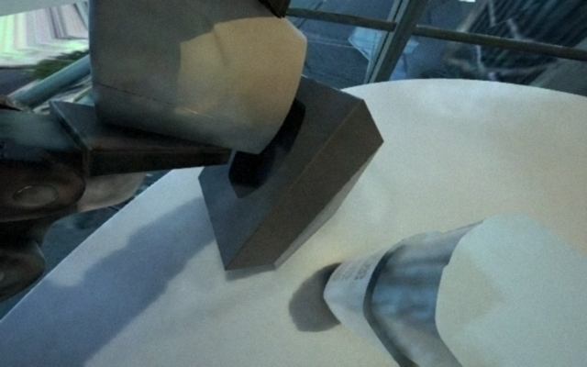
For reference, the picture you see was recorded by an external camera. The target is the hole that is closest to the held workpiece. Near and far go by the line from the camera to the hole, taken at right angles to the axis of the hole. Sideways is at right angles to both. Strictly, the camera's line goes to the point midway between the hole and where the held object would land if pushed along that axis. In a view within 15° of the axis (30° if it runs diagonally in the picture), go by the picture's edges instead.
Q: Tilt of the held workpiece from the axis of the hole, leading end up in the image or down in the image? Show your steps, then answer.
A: Leading end at [269, 98]
30 mm back along its center line: [182, 54]
If it were straight, that would be at [190, 28]
The difference has a component of 26.1 px down in the image
At about 3.88 px/mm, that's 26.1 / 3.88 = 6.7 mm
Its tail end leans asin(6.7 / 30) = 13° that way, so its leading end points up in the image
=> Up

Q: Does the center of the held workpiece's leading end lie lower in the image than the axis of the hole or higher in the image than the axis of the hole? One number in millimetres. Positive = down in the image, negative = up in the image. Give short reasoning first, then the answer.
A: Leading end at [269, 98], hole at [261, 146]
Gap along the axis ≈ 5.9 mm
Pushed straight in, it lands at [279, 106]
Its miss has a component of 42.8 px up in the image
Scale that way ≈ 2.38 px/mm
Offset = 42.8 / 2.38 = 18.0 mm
=> -18.0

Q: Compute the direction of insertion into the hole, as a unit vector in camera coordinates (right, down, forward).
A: [0.61, 0.25, 0.75]

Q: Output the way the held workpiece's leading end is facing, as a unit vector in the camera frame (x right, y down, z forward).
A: [0.71, 0.06, 0.70]

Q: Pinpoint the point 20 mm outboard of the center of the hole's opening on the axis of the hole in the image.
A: [217, 122]
